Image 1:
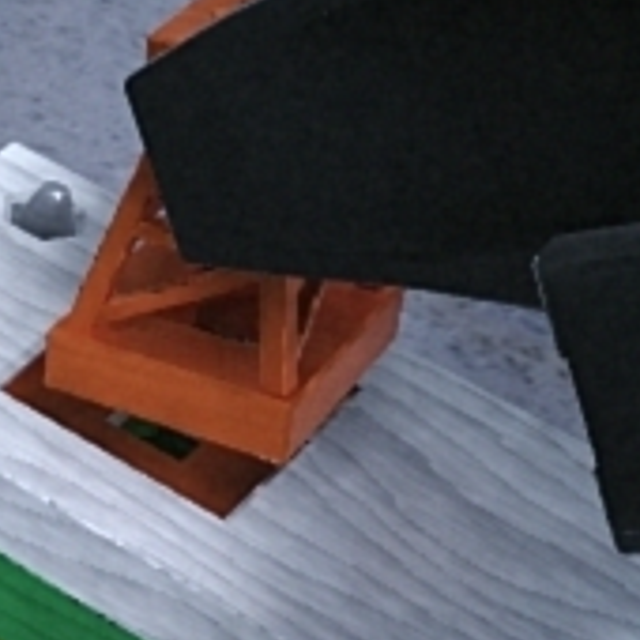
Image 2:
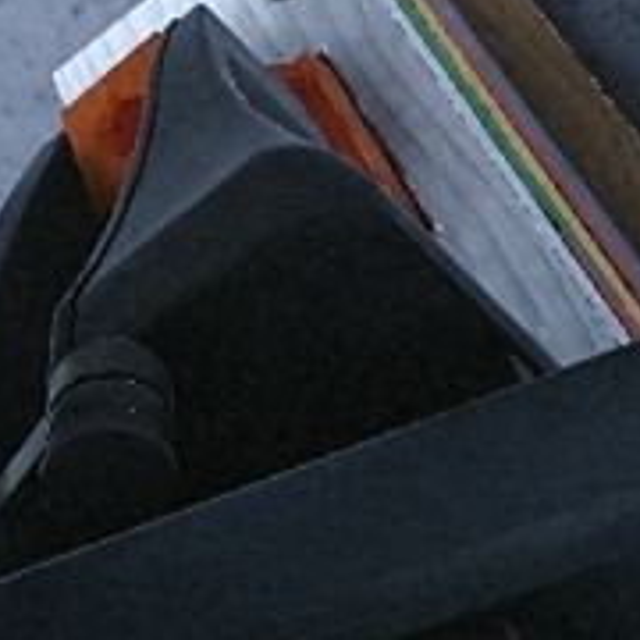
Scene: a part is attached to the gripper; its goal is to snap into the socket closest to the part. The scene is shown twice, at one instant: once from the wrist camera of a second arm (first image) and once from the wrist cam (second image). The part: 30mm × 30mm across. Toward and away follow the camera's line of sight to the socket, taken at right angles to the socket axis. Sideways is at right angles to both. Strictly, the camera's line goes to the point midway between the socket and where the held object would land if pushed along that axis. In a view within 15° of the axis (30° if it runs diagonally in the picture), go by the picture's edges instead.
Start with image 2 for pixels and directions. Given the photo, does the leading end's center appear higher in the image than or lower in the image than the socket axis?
Lower

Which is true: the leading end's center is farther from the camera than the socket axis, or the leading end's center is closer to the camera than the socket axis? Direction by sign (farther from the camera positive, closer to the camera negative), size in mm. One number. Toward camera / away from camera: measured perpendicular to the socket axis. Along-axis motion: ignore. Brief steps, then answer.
Image 2: leading end at [299, 208], socket at [292, 193]
Image 1: leading end at [220, 365], socket at [176, 385]
Let g be the gap along the axis, d the offset away from image 2's camera, and s the offset downward in image 2
s ≈ 1.8 mm
In image 2 it looks -1.4 mm out along the axis: 0.41 g + 0.91 d - 0.01 s = -1.4
In image 1 it looks 3.7 mm out along the axis: 0.8 g - 0.27 d - 0.53 s = 3.7
Solving: g = 4.6 mm, d = -3.6 mm
Answer: -3.6

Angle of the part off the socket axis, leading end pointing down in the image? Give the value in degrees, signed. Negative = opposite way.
+7

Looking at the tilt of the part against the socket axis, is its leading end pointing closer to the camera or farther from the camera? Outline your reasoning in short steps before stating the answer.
If it were straight, the part would be seen about 24° from end-on
It's seen about 34° from end-on
Its tail end leans 34 - 24 = 10° farther from the camera, so its leading end points closer to the camera
Answer: Closer

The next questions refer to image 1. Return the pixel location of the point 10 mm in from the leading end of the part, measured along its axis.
[229, 289]

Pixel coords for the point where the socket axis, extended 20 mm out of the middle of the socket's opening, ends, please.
[226, 244]

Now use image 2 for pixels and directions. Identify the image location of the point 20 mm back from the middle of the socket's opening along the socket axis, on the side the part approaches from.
[233, 179]

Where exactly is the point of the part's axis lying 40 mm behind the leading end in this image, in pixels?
[132, 125]

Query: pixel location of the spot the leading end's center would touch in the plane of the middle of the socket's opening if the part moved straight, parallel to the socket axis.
[312, 211]

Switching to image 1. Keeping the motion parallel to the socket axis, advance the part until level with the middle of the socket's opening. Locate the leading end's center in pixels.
[209, 396]

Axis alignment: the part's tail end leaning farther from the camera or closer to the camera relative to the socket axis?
Farther

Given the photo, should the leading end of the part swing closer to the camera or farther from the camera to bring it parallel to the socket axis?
Farther
